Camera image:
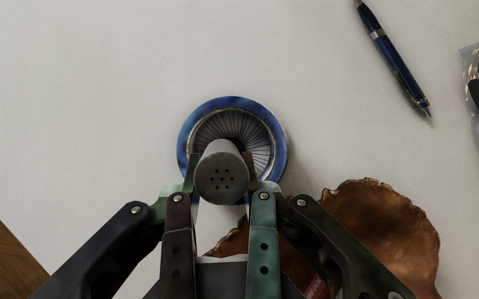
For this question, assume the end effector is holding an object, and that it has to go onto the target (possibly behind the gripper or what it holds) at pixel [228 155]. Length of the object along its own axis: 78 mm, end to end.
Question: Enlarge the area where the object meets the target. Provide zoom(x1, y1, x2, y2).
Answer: zoom(180, 100, 280, 200)
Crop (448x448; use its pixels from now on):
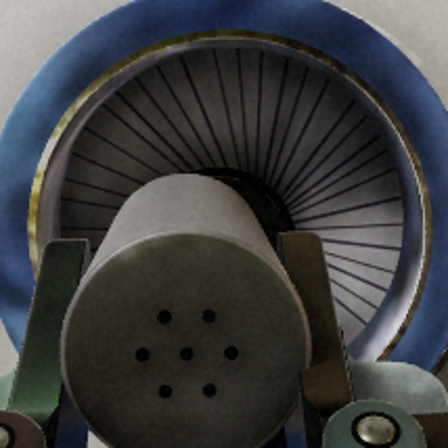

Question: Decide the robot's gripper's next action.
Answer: Tilt the object's rear end 3 deg left and 2 deg toward the top of the picture, pivoting on its leading end. Move the object 6.5 mm right. Then push it straight on.

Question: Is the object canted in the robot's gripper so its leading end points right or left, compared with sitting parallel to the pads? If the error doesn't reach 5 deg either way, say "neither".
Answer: neither
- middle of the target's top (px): (218, 249)
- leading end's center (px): (186, 250)
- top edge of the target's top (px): (217, 176)
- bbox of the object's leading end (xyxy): [108, 174, 262, 324]
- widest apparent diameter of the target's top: 145 px
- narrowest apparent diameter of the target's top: 140 px
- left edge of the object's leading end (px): (108, 251)
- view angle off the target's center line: 7 deg
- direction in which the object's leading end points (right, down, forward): [-0.08, -0.14, 0.99]
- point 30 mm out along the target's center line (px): (214, 271)
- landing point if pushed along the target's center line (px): (186, 248)
